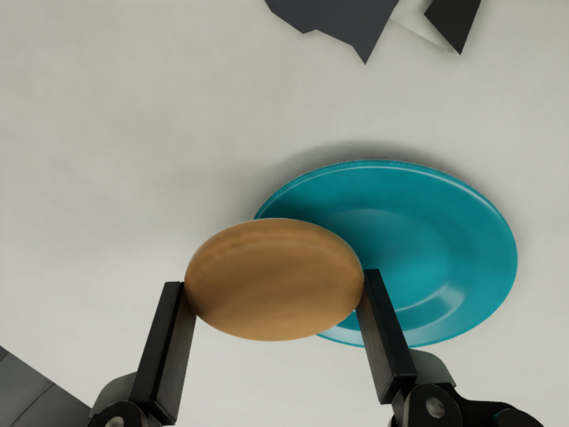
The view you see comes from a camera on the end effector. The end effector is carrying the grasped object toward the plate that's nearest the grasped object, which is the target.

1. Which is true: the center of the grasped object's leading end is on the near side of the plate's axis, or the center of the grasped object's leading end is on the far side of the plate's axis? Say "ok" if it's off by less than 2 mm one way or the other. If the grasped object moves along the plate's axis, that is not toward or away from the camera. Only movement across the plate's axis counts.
ok

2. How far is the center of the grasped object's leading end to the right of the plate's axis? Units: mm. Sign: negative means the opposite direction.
-35

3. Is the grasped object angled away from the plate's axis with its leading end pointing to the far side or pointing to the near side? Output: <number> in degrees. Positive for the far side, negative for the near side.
-3

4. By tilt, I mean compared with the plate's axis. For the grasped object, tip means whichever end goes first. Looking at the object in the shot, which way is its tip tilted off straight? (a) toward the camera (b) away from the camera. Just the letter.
a

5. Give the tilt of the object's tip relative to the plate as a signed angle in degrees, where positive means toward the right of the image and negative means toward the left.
-15°

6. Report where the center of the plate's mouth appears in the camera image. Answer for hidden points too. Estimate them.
(366, 278)

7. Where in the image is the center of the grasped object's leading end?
(275, 278)

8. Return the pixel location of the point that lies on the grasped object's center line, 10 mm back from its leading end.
(275, 300)

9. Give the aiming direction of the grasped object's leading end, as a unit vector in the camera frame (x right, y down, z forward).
[-0.03, -0.63, 0.77]

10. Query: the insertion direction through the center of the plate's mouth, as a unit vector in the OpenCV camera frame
[0.22, -0.57, 0.79]

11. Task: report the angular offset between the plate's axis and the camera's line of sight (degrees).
47°

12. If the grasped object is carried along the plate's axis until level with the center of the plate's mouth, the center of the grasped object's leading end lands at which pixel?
(280, 260)

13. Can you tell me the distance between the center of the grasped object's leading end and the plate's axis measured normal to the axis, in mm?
35 mm
